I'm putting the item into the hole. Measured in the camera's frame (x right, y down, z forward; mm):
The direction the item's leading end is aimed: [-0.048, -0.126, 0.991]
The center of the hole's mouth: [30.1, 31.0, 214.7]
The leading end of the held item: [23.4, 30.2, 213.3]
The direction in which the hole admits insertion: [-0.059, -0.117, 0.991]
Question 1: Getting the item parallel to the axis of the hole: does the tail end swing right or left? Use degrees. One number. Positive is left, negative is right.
-1
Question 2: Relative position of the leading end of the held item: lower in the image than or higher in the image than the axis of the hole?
higher
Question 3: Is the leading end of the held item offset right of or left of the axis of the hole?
left
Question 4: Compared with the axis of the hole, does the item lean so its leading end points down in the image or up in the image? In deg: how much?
up, 1°
